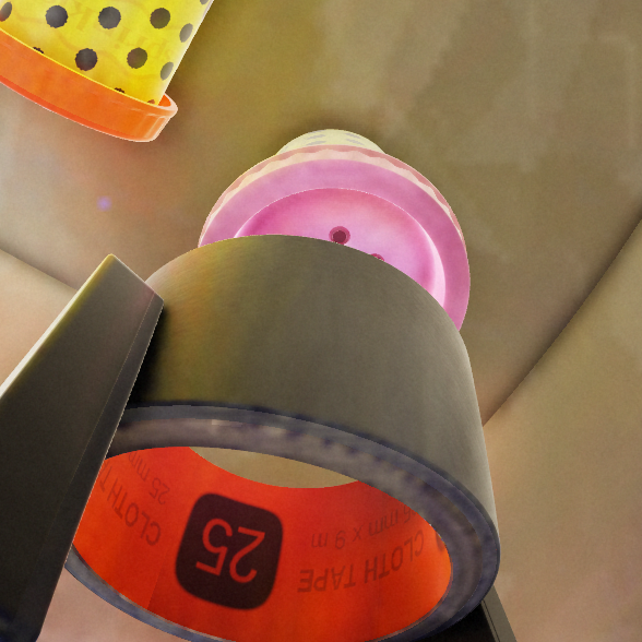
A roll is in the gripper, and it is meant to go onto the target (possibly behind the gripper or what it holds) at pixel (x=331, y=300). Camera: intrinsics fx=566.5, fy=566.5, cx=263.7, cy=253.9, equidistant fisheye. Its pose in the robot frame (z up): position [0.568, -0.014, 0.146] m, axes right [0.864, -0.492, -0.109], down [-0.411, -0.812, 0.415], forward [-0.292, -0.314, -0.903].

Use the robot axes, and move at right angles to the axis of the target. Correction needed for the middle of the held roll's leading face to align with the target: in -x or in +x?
+x

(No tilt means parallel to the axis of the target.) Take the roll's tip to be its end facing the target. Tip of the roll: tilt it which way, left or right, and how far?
3° to the left

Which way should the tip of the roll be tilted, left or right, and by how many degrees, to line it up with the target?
Left, 3 degrees

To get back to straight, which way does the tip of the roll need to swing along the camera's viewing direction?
Away from the camera

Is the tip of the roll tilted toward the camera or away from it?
toward

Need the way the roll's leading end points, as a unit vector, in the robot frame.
[0.08, 0.03, -1.00]

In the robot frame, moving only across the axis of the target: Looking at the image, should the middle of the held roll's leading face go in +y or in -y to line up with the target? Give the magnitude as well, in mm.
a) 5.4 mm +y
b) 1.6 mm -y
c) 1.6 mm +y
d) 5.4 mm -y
d

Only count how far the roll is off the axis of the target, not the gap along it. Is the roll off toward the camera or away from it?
toward

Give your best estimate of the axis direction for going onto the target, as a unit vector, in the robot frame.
[0.00, 0.00, -1.00]

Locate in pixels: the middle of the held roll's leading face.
(287, 395)

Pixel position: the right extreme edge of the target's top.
(469, 306)

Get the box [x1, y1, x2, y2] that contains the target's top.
[191, 162, 470, 409]

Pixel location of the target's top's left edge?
(191, 291)

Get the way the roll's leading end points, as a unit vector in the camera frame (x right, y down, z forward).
[0.17, -0.47, 0.87]

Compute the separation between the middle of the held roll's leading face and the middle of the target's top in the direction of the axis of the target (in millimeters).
30.8 mm

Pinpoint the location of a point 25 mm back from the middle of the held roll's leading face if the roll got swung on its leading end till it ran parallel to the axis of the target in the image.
(266, 559)

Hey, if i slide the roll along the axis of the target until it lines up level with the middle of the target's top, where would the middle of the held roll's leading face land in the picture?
(300, 283)
